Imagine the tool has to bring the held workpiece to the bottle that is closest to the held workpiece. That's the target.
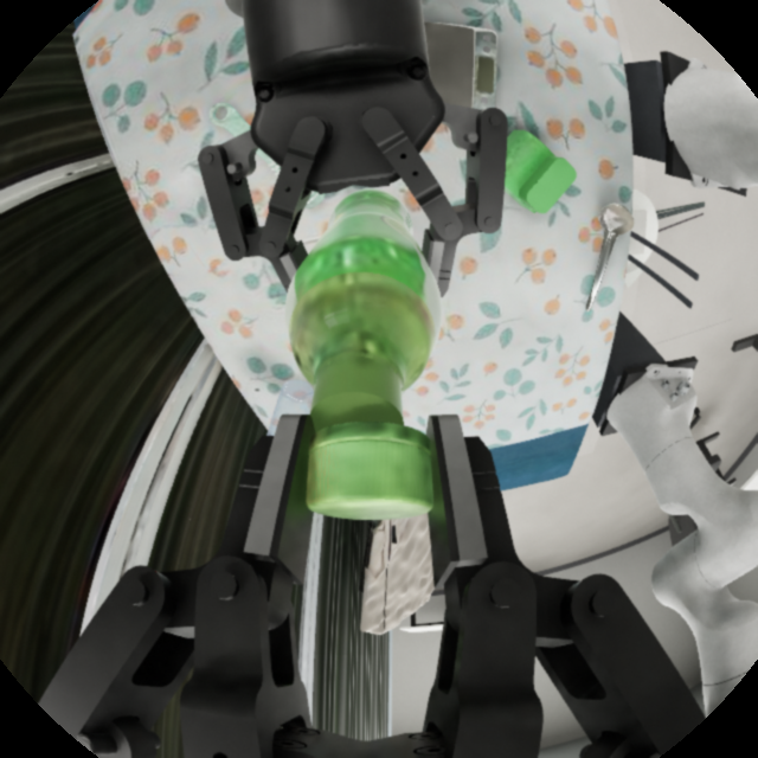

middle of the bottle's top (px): (356, 426)
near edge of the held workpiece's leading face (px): (373, 420)
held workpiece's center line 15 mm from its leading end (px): (369, 504)
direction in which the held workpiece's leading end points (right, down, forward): [0.00, -0.84, 0.54]
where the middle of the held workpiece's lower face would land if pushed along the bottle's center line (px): (370, 427)

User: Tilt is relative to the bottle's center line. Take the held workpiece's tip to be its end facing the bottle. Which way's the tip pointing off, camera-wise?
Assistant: Toward the camera.

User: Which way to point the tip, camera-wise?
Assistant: Away from the camera.

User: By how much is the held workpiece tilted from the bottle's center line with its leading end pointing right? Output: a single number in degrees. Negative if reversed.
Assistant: -1.2

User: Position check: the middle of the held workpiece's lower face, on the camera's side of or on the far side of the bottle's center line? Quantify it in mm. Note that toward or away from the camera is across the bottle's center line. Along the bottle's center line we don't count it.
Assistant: far side, 0.2 mm
